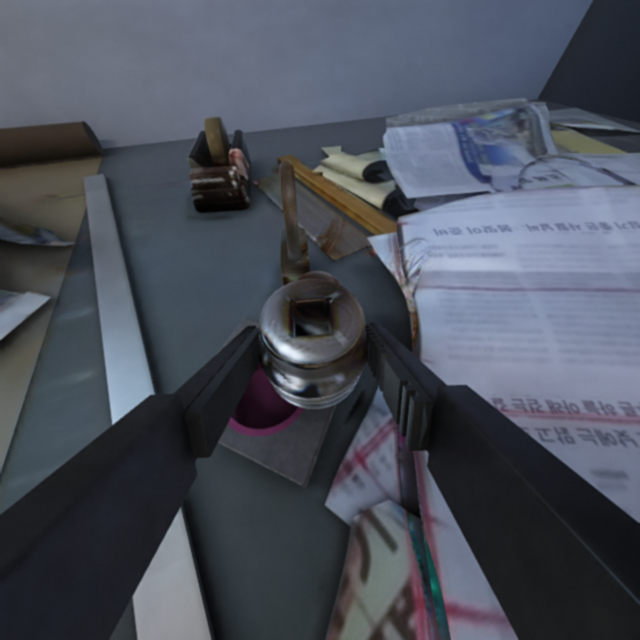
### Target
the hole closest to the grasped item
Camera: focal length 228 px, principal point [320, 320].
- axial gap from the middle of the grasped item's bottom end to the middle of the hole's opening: 0.0254 m
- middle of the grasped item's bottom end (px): [314, 361]
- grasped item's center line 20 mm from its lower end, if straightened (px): [314, 338]
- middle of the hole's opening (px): [265, 384]
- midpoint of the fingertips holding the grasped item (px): [313, 338]

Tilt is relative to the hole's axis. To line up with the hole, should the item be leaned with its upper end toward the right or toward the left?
Its upper end should be leaned toward the right.

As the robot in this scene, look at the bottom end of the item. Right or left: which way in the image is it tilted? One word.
right

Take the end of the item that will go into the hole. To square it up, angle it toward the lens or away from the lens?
Toward the lens

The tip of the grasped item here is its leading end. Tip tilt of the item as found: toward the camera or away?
As found, the tip is tilted 4° away from the camera.
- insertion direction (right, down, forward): [-0.01, 0.59, 0.80]
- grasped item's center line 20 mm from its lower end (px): [313, 341]

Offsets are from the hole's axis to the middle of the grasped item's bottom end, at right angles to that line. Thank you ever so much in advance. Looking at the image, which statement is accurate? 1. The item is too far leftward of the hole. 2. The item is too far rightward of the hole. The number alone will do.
2

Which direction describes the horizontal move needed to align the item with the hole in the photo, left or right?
Left
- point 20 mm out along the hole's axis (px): [257, 369]
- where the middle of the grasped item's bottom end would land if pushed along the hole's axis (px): [314, 381]
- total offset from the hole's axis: 0.0273 m
